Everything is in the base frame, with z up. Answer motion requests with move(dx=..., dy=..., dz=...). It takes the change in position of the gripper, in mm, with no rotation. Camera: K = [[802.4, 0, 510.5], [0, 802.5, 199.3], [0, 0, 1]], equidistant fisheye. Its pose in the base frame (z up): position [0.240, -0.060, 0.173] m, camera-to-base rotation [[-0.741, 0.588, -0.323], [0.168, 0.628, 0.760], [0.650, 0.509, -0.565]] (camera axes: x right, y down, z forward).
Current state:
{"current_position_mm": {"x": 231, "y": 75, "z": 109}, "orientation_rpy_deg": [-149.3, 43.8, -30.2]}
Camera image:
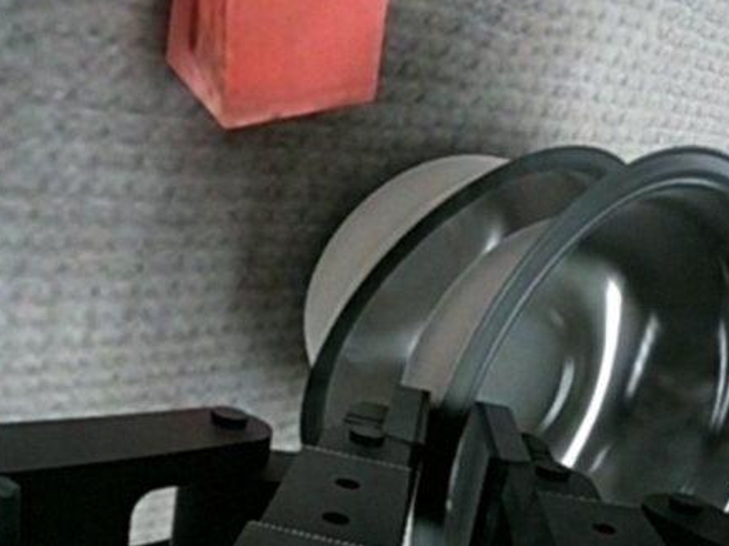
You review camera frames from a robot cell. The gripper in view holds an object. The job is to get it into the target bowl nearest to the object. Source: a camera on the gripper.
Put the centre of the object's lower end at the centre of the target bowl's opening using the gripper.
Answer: move(dx=-9, dy=24, dz=-26)
